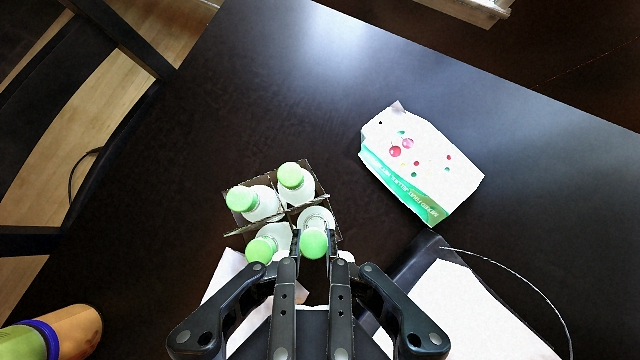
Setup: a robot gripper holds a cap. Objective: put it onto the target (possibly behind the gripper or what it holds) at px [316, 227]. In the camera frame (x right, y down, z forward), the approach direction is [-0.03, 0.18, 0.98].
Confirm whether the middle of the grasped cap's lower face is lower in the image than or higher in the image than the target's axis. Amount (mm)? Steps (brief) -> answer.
Leading end at (313, 241), target at (316, 227)
Gap along the axis ≈ 3.8 mm
Pushed straight on, it lands at (313, 241)
Its miss has a component of 13.4 px down in the image
Scale that way ≈ 1.1 px/mm
Offset = 13.4 / 1.1 = 12.2 mm
=> 12.2 mm lower
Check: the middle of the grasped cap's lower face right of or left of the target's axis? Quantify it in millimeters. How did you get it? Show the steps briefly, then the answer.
Leading end at (313, 241), target at (316, 227)
Gap along the axis ≈ 3.8 mm
Pushed straight on, it lands at (313, 241)
Its miss has a component of 3.2 px left
Scale that way ≈ 1.07 px/mm
Offset = 3.2 / 1.07 = 3.0 mm
=> 3.0 mm left
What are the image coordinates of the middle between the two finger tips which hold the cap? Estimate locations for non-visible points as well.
(313, 237)
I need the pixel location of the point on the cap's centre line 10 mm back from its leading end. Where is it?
(313, 242)
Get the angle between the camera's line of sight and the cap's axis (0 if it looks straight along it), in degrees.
5
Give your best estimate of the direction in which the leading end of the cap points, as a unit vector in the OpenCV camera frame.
[-0.03, 0.20, 0.98]
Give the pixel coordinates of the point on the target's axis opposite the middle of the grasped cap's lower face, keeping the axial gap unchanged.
(316, 227)
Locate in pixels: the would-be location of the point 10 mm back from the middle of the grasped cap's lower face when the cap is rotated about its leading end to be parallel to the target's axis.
(313, 242)
